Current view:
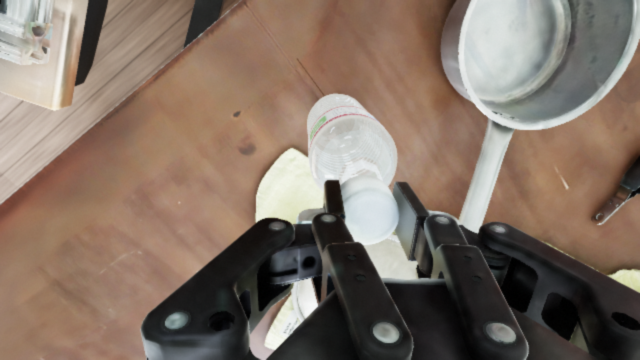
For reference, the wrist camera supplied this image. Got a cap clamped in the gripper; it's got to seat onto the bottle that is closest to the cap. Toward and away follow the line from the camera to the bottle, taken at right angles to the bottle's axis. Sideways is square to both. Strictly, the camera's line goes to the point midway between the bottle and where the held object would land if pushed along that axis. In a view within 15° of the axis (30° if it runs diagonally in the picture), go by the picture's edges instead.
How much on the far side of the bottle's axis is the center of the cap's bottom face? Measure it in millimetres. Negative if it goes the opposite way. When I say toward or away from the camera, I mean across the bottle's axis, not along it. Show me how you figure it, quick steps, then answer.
Leading end at (362, 202), bottle at (364, 185)
Gap along the axis ≈ 36.5 mm
Pushed straight on, it lands at (352, 177)
Its miss has a component of 11.8 px towards the camera
Scale that way ≈ 1.54 px/mm
Offset = 11.8 / 1.54 = 7.7 mm
Answer: -7.7
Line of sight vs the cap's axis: 26°
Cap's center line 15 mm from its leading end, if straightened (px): (367, 216)
